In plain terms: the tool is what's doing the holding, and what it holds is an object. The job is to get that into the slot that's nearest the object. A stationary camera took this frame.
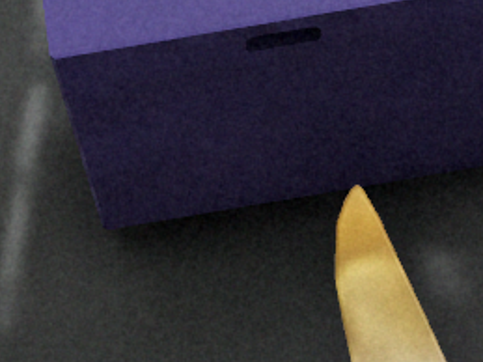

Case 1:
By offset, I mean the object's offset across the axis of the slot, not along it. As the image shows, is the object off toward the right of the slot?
Yes
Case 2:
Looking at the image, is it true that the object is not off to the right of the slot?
No
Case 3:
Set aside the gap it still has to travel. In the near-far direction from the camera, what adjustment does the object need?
Move it nearer the camera.
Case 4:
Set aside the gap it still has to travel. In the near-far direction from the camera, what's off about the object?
It's too far from the camera.
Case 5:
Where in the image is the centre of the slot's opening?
(283, 38)
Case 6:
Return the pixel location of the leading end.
(354, 184)
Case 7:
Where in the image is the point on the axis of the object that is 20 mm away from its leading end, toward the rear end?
(382, 329)
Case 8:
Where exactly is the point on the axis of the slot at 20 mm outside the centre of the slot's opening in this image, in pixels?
(307, 177)
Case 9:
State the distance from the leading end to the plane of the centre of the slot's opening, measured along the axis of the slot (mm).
19.9 mm
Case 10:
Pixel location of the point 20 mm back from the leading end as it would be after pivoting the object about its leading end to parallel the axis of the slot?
(380, 328)
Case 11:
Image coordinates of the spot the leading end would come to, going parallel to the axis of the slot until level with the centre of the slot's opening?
(329, 47)
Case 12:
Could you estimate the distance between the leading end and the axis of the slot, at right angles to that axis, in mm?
7.0 mm
